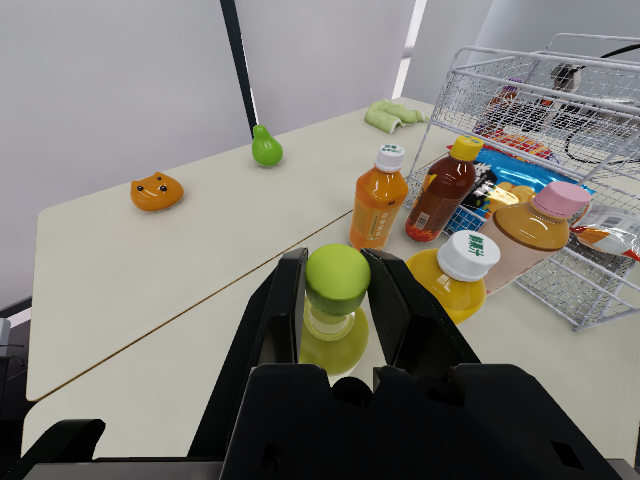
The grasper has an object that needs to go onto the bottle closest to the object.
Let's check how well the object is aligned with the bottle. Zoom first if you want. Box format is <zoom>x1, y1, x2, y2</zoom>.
<zoom>280, 260, 380, 360</zoom>
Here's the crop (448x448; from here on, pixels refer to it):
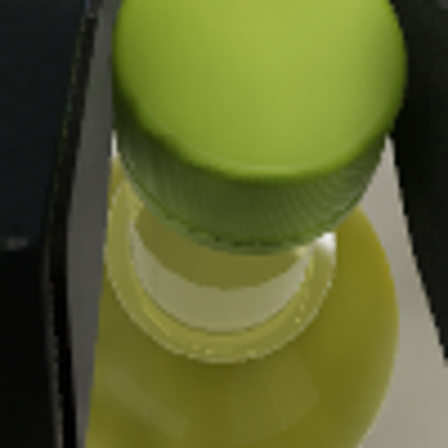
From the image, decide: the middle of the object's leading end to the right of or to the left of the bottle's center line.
right
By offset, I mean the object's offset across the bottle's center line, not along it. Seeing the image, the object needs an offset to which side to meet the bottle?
The left
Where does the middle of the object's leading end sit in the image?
(246, 123)
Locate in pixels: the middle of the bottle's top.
(225, 187)
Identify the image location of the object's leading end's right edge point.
(378, 141)
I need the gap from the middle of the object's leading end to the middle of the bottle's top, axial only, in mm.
14 mm
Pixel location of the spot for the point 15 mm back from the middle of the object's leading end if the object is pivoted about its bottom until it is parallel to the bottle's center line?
(254, 53)
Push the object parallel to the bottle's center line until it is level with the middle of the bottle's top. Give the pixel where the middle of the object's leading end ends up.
(239, 176)
